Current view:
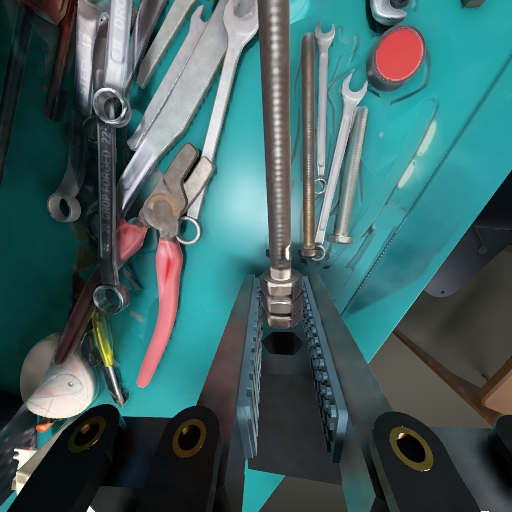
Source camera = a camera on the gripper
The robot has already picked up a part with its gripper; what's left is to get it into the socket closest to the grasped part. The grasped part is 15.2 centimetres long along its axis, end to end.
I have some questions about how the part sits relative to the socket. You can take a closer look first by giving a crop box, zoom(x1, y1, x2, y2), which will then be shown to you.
zoom(160, 140, 420, 400)
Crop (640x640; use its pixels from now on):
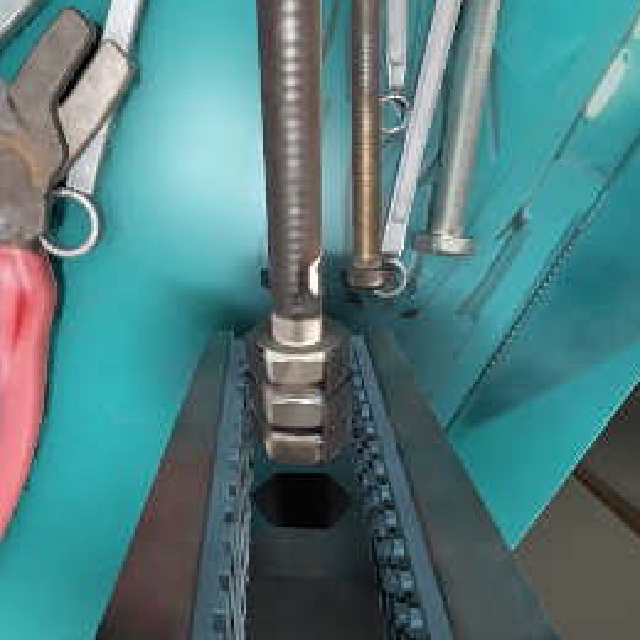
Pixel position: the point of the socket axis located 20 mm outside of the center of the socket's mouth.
(299, 405)
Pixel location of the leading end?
(300, 435)
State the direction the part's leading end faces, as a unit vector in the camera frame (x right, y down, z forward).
[0.07, 0.91, 0.40]
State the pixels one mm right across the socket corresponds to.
5.0
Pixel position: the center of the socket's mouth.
(301, 498)
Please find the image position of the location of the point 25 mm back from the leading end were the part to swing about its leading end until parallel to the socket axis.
(297, 311)
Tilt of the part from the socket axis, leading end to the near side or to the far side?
Far side
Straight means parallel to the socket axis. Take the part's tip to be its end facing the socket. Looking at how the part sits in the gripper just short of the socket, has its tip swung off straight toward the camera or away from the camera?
Its tip has swung 11.2° away from the camera.
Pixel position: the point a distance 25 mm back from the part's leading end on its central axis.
(297, 321)
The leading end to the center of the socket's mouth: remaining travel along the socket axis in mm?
13.6 mm
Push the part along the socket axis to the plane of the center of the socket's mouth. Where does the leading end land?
(301, 497)
